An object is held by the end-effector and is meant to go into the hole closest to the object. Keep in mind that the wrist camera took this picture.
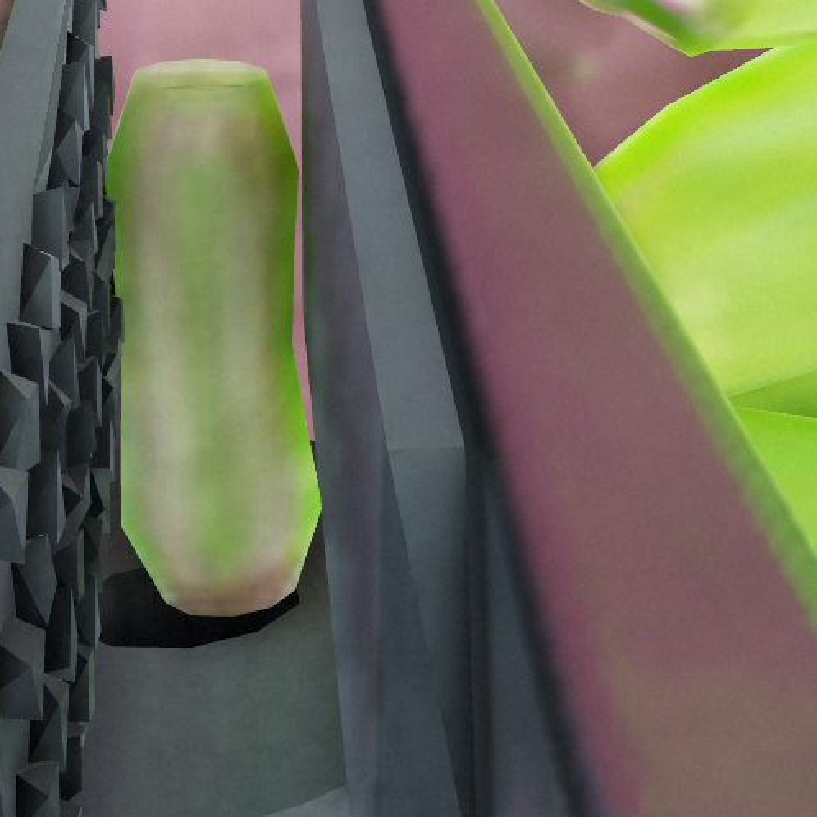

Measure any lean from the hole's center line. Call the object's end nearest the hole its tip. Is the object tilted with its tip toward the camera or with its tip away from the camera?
It's tilted 6° with its tip toward the camera.

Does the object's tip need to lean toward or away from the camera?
It needs to lean away from the camera.

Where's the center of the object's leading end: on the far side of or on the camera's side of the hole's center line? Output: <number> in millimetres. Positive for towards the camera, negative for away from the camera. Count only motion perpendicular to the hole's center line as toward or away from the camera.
0.6

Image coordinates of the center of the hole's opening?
(183,602)

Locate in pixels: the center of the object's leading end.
(229,587)

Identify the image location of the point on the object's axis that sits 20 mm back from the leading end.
(196,280)

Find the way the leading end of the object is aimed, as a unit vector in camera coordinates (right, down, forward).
[0.09, 0.91, 0.42]

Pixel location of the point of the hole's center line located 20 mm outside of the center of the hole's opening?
(142,318)

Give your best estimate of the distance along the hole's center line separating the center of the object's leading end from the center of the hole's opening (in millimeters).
1.1

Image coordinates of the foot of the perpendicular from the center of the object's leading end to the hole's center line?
(181,587)

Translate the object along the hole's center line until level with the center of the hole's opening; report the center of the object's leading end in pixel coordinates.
(231,601)
